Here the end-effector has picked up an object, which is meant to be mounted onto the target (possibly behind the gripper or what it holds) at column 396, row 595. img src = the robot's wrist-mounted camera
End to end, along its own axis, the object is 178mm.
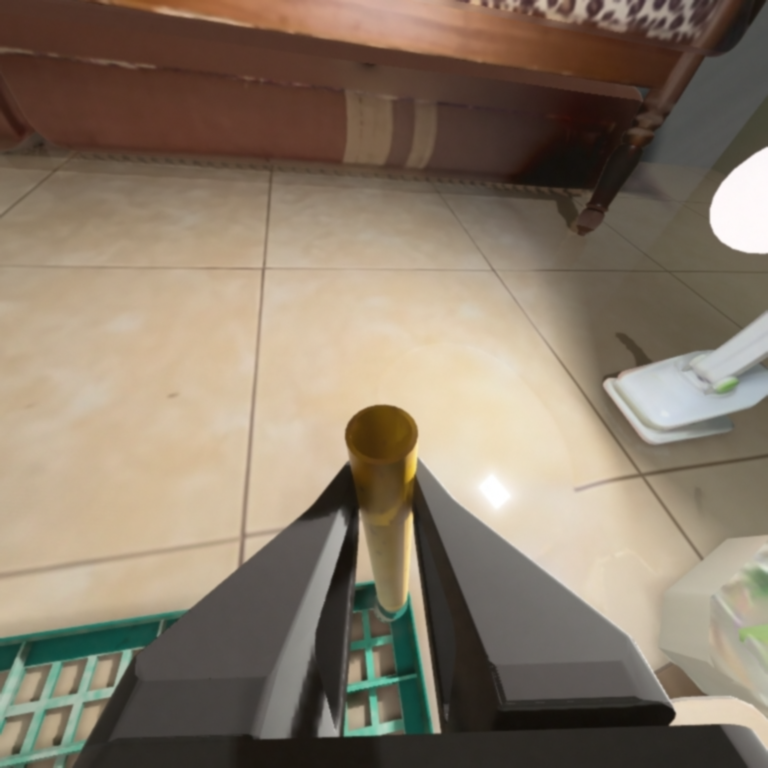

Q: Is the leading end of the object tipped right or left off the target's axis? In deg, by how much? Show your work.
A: Leading end at (392,593)
50 mm back along its center line: (390,571)
If it were straight, that would be at (405,579)
The difference has a component of 14.1 px left
At about 1.82 px/mm, that's 14.1 / 1.82 = 7.7 mm
Its rear end leans asin(7.7 / 50) = 9° that way, so its leading end points right
Final answer: right, 9 degrees
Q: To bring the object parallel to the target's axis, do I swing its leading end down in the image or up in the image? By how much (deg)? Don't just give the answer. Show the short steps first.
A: Leading end at (392,593)
50 mm back along its center line: (390,571)
If it were straight, that would be at (405,579)
The difference has a component of 8.1 px up in the image
At about 2.11 px/mm, that's 8.1 / 2.11 = 3.8 mm
Its rear end leans asin(3.8 / 50) = 4° that way, so its leading end points down in the image
Final answer: up, 4 degrees
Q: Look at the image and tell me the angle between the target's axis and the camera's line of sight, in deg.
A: 11 degrees
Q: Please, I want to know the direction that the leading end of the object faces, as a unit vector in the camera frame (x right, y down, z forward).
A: [0.03, 0.70, 0.71]
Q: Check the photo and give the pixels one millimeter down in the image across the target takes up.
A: 1.7
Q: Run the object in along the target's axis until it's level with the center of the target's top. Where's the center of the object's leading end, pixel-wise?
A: (390,595)
